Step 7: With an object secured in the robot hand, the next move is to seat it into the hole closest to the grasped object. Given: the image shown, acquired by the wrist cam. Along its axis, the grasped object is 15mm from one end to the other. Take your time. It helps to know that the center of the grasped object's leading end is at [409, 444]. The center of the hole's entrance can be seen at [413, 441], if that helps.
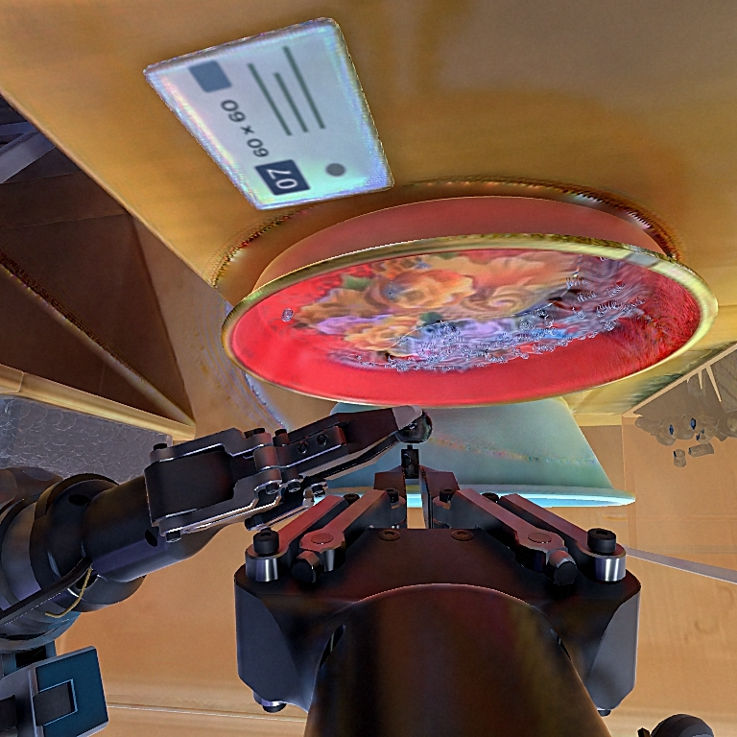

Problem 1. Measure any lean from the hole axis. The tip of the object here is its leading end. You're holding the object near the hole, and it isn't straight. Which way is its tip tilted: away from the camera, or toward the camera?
toward

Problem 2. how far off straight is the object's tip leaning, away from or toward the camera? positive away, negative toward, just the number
-5.0°

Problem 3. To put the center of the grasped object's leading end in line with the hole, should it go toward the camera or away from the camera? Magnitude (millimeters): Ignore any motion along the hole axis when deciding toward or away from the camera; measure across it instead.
Can't tell exactly from this view: somewhere between 12.0 mm toward and 2.0 mm away. I'd look again from closer, or from another side.

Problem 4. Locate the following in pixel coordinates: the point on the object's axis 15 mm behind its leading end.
[410, 477]

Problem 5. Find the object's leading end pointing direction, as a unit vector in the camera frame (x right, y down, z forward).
[-0.01, -0.98, 0.20]

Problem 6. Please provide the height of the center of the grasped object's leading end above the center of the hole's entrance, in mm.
1.0 mm

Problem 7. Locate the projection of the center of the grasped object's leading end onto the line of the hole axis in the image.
[413, 444]

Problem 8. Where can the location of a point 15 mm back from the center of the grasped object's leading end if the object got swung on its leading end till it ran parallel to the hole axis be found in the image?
[410, 477]

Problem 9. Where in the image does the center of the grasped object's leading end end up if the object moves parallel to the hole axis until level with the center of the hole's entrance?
[409, 442]
